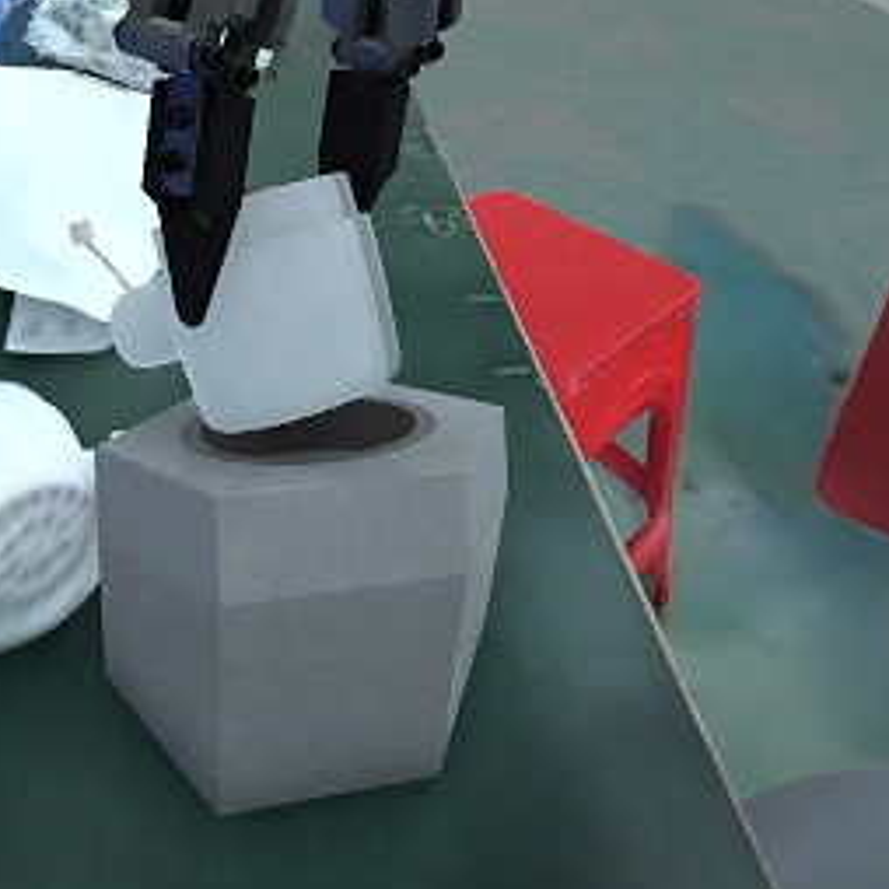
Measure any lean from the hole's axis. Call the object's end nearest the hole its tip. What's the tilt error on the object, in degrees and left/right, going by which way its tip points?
14.4° right

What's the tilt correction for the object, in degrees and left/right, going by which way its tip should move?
14.4° left

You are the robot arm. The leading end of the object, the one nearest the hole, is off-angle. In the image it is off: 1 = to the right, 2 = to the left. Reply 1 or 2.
1

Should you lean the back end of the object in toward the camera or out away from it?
toward

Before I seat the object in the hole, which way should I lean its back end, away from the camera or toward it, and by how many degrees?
Toward the camera, by 4.4 degrees.

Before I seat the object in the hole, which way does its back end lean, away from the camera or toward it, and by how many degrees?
Away from the camera, by 4.4 degrees.
